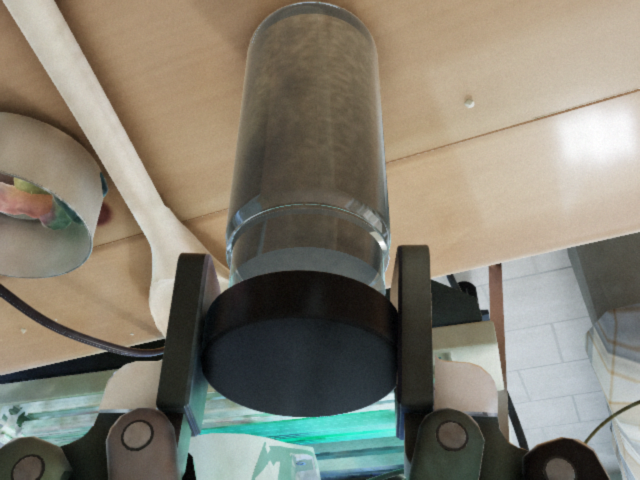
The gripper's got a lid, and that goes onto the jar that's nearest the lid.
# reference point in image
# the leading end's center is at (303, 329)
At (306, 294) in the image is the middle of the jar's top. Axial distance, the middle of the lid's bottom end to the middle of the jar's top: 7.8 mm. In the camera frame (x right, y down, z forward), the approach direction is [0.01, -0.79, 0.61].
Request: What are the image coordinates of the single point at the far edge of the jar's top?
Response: (305, 333)

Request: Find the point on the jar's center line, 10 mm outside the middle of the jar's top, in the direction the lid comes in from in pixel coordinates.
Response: (305, 333)

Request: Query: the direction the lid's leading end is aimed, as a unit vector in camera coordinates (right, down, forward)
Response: [0.01, -0.76, 0.65]

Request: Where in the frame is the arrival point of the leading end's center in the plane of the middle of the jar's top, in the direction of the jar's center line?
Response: (304, 299)

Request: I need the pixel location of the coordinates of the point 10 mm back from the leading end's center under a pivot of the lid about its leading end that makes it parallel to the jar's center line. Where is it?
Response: (302, 370)

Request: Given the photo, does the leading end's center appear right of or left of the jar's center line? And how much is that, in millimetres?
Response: left, 0.5 mm

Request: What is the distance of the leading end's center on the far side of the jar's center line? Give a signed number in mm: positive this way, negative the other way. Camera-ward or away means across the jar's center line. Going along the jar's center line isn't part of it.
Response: 2.4

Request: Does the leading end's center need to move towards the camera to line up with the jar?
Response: yes

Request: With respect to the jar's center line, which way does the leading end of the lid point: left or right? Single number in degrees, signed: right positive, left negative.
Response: 0

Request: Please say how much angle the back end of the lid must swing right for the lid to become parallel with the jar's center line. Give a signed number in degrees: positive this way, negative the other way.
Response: 0

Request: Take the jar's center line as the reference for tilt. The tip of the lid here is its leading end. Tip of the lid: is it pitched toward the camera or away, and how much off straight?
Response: Away, 3°

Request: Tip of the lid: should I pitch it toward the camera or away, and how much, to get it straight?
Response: Toward, 3°
